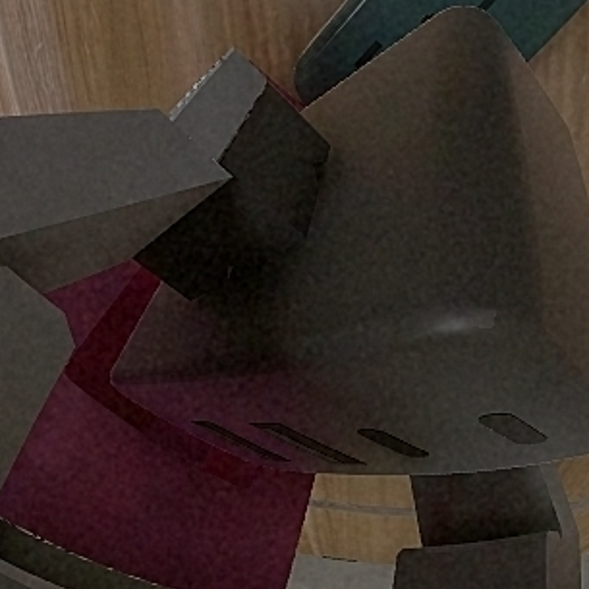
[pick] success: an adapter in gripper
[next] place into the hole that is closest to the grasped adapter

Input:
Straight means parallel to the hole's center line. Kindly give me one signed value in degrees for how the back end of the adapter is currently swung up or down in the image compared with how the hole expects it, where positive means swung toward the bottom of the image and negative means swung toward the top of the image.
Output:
+12°

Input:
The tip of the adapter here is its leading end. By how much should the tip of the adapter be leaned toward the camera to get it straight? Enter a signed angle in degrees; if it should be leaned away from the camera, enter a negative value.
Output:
8°

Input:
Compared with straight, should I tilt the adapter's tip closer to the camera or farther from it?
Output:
Closer to the camera.

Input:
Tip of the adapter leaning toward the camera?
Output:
No

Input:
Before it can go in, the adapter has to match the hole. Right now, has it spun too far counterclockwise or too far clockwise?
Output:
counterclockwise

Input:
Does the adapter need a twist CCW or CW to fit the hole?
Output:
It needs a 6° twist CW.

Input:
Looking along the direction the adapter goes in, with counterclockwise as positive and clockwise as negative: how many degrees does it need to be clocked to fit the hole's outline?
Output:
-6°
